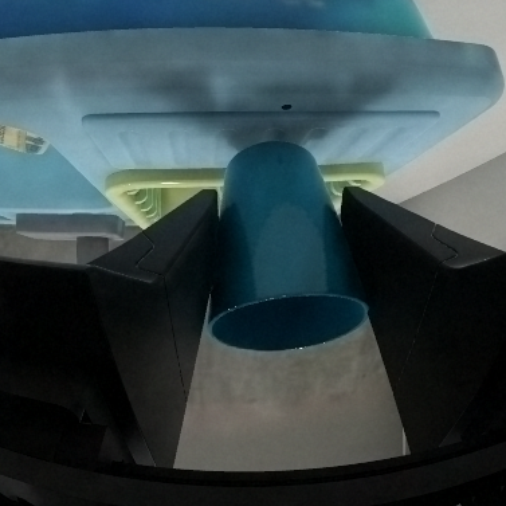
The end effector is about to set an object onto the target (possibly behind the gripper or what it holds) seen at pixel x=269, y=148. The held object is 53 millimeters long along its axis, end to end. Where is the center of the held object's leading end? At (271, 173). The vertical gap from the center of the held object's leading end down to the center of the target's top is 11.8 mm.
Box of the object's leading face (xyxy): [224, 139, 317, 203]
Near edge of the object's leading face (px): (267, 139)
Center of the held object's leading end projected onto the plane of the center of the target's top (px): (268, 140)
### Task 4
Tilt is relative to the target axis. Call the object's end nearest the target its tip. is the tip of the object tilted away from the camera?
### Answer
yes
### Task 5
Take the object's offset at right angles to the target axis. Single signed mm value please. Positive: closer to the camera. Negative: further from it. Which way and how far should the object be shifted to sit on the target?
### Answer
-9.0
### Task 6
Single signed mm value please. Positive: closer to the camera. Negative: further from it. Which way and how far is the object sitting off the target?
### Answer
9.0
